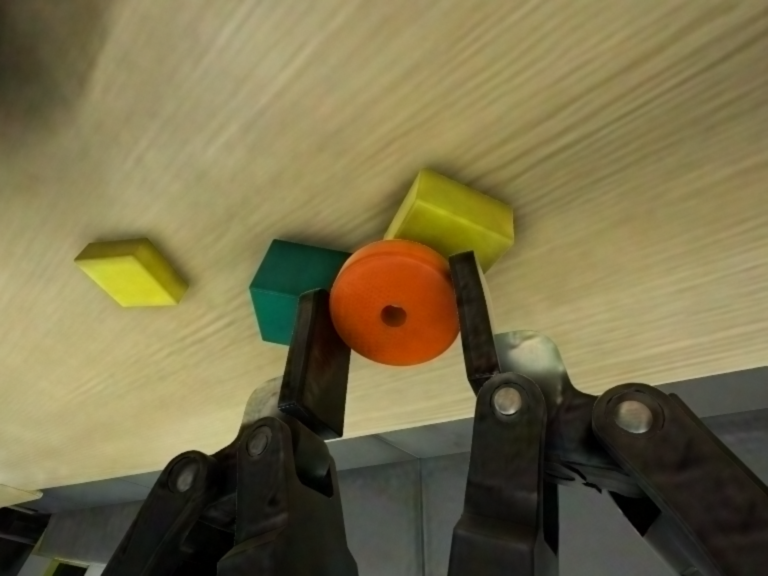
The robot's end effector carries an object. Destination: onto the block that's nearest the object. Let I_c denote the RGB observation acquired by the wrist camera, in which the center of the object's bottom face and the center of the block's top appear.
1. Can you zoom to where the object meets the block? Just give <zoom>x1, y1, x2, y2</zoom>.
<zoom>260, 150, 550, 440</zoom>
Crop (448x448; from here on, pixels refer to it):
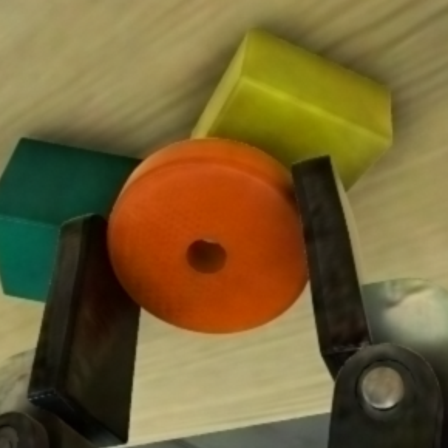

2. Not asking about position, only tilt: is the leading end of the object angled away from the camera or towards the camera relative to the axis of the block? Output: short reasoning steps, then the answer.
Leading end at (214,225)
10 mm back along its center line: (207,254)
If it were straight, that would be at (206,268)
The difference has a component of 10.8 px towards the camera
At about 3.32 px/mm, that's 10.8 / 3.32 = 3.3 mm
Its back end leans asin(3.3 / 10) = 19° that way, so its leading end points away from the camera
Final answer: away

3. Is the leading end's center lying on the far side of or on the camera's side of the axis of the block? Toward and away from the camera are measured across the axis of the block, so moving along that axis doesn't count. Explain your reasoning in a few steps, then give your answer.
Leading end at (214,225), block at (278,166)
Gap along the axis ≈ 12.4 mm
Pushed straight on, it lands at (223,178)
Its miss has a component of 20.2 px away from the camera
Scale that way ≈ 3.54 px/mm
Offset = 20.2 / 3.54 = 5.7 mm
Final answer: far side

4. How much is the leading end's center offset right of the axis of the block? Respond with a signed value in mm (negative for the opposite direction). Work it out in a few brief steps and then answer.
Leading end at (214,225), block at (278,166)
Gap along the axis ≈ 12.4 mm
Pushed straight on, it lands at (223,178)
Its miss has a component of 53.1 px left
Scale that way ≈ 5.07 px/mm
Offset = 53.1 / 5.07 = 10.5 mm
Final answer: -10.5
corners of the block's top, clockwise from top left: (241,76), (396,144), (308,237), (177,185)
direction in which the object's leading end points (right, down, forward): [0.14, -0.50, 0.86]
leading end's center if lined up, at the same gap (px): (273,214)
